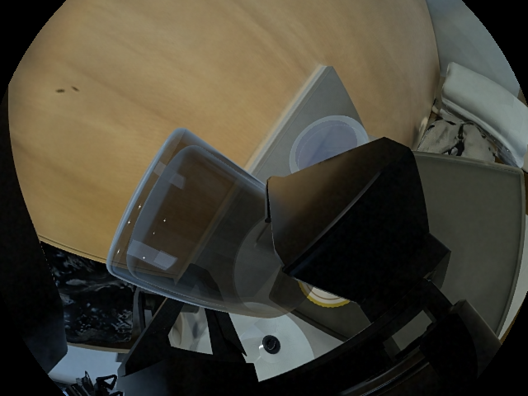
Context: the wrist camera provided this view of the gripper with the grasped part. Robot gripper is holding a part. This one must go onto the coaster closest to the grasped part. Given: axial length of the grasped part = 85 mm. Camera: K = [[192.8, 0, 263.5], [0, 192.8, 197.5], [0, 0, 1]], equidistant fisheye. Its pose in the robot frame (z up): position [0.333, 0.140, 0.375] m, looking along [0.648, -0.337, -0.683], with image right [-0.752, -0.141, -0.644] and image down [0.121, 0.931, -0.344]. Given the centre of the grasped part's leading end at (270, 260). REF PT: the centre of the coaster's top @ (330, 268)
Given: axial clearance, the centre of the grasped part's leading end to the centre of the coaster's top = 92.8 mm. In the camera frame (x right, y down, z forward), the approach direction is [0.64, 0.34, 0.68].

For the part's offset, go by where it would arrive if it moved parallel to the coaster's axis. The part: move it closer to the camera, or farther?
Closer
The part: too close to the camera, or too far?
Too far
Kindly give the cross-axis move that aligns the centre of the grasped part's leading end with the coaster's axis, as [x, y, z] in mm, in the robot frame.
[-4.1, 0.5, 0.0]
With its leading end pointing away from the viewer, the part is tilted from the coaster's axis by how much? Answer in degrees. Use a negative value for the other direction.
-4
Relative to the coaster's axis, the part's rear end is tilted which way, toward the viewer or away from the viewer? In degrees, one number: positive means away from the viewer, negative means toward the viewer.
+4
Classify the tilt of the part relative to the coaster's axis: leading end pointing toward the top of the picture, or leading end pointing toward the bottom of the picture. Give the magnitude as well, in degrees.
9 degrees down
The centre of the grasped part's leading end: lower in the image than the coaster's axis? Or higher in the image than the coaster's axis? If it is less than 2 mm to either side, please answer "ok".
ok
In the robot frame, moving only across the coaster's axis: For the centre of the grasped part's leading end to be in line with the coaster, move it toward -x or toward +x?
-x
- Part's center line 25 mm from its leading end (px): (240, 247)
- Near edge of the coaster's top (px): (369, 271)
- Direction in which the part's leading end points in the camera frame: [0.66, 0.48, 0.57]
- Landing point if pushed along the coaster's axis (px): (326, 268)
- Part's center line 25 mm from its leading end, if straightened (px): (240, 255)
